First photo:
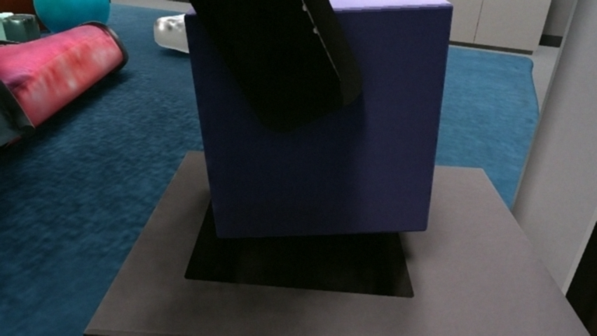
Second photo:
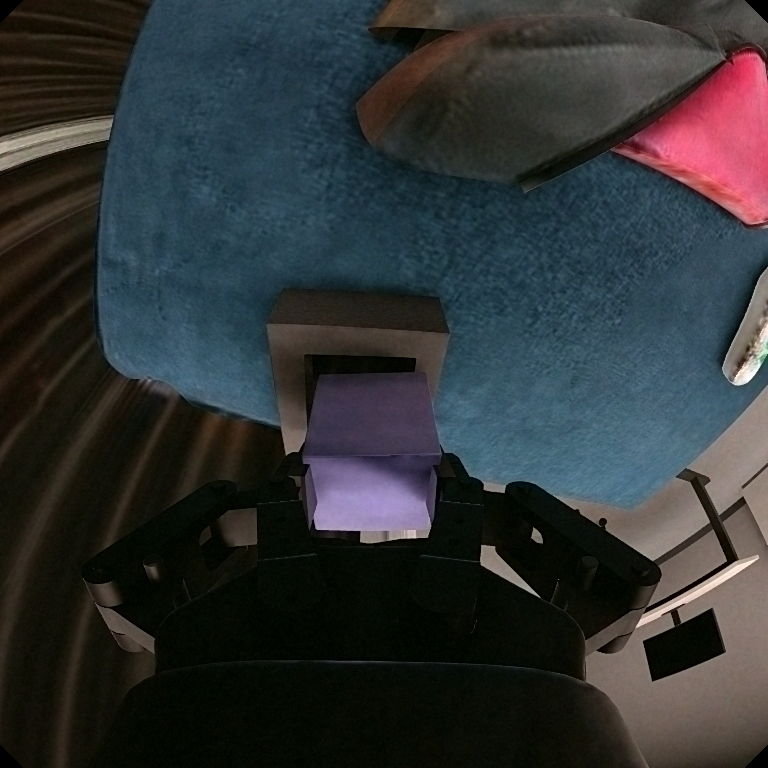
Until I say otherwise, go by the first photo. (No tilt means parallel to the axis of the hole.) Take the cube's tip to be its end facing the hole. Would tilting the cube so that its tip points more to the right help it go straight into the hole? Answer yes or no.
no
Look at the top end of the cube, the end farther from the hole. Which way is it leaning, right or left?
Left
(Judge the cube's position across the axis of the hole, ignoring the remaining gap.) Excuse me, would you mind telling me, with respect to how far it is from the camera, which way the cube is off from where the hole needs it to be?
Too far from the camera
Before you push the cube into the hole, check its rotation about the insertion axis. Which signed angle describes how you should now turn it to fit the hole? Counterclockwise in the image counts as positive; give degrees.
-4°
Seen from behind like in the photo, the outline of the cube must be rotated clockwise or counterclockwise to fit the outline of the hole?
clockwise
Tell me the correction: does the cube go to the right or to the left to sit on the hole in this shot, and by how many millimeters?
To the left, 3.0 millimeters
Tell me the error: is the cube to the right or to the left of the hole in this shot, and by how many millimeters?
To the right, 3.0 millimeters
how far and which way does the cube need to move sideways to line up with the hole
3.0 mm left
